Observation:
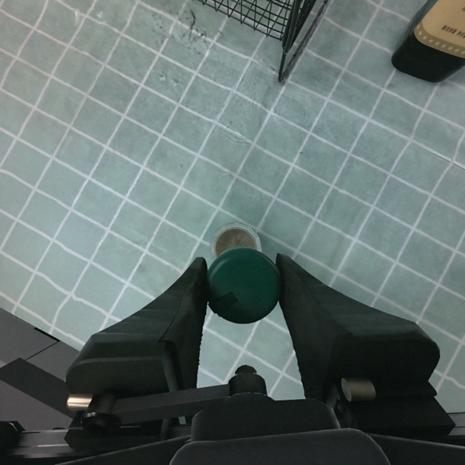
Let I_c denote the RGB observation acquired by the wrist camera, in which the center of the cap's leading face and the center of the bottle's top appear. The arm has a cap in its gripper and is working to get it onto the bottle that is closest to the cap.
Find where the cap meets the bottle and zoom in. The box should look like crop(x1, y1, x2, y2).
crop(180, 210, 340, 370)
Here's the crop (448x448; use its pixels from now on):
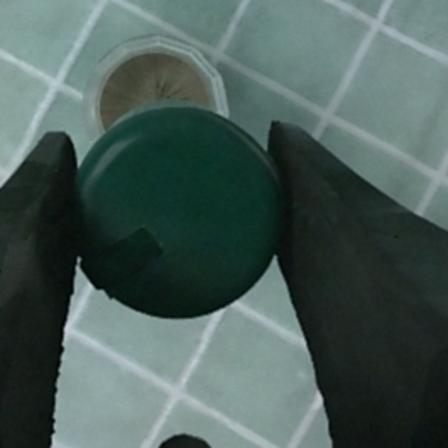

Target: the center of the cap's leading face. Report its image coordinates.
(171, 179)

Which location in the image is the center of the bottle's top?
(154, 109)

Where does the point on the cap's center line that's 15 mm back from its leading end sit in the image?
(173, 204)

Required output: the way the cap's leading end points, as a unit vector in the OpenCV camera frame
[0.02, -0.11, 0.99]

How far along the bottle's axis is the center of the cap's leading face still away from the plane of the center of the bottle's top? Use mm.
Unclear from nearly end-on: probably 0 to 9 mm. A look from the side would help.

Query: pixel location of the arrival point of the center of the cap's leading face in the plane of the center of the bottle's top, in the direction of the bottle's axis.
(171, 177)

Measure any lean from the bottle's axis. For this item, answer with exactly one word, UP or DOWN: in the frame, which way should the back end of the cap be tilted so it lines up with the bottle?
UP

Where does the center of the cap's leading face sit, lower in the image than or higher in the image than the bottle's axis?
lower

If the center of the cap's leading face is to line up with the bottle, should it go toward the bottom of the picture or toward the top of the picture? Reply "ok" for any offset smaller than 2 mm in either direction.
up

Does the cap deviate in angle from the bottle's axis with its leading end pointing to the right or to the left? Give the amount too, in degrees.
0.2° left

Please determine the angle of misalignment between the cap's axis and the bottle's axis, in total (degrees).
7.9
